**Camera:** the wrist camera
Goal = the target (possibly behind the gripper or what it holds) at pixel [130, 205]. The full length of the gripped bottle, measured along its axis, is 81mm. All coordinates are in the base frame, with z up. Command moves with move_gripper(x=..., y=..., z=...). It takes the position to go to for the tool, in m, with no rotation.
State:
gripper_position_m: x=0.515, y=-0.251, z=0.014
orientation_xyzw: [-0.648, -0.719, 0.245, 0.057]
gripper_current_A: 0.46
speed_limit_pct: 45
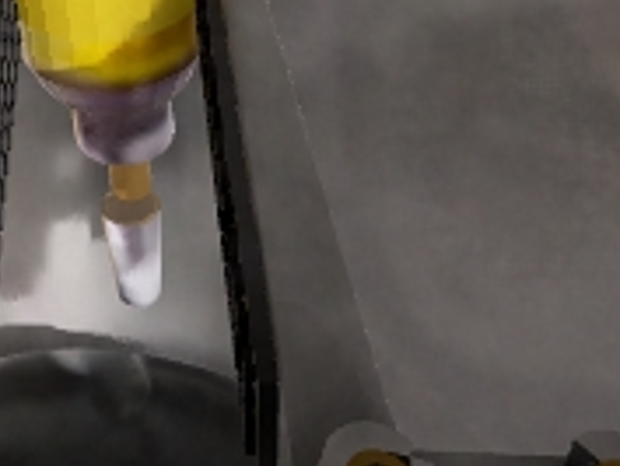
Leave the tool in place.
move_gripper(x=0.515, y=-0.251, z=0.014)
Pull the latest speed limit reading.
45%
